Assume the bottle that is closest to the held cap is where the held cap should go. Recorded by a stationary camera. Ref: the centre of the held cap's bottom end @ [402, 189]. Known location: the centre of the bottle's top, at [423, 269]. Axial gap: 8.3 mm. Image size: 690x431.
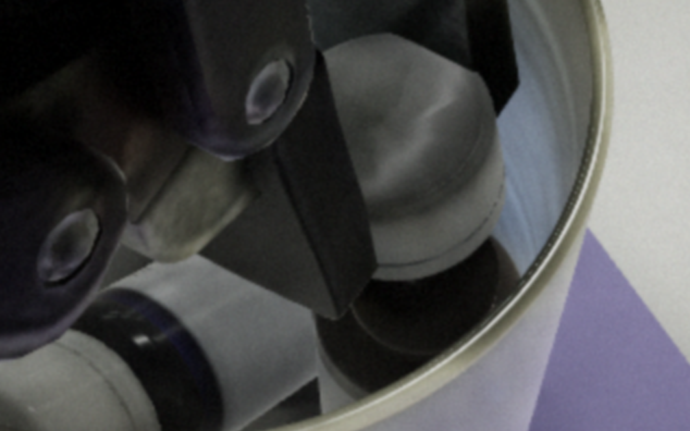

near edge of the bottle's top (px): [420, 338]
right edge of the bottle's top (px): [499, 272]
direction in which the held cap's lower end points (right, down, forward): [-0.03, 0.46, 0.89]
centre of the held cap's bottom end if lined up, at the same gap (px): [426, 234]
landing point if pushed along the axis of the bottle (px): [401, 225]
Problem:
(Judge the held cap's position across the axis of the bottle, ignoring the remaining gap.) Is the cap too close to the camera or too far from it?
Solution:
Too far
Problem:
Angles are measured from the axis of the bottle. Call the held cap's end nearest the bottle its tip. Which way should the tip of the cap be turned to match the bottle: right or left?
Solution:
Left
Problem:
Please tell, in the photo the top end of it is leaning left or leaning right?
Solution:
left
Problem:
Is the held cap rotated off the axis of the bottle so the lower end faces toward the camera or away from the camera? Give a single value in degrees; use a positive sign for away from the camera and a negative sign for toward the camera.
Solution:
-2
